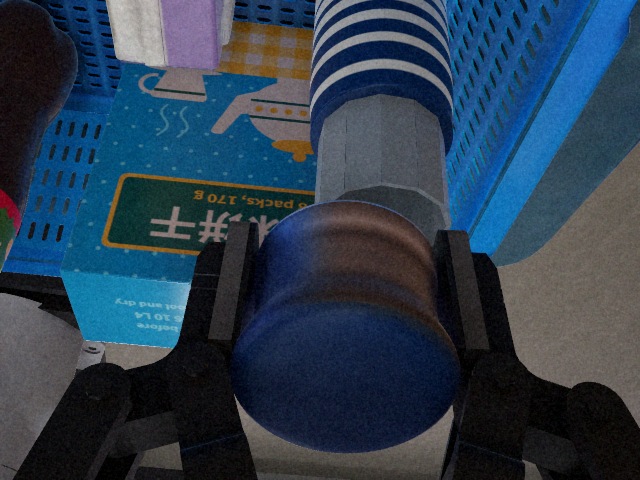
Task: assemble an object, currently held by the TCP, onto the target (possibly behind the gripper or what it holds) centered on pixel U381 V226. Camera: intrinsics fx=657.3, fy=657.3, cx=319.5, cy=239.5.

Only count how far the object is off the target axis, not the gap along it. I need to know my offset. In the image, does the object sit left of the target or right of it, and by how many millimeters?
Left of it, 9.8 mm

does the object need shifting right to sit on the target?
yes

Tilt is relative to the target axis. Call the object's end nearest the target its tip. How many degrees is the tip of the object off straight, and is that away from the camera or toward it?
17.9°, away from the camera

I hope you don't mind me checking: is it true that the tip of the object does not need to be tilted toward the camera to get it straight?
No

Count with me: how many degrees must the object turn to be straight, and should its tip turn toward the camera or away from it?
17.9 degrees, toward the camera.

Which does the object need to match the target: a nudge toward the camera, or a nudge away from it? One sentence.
It needs a nudge away from the camera.
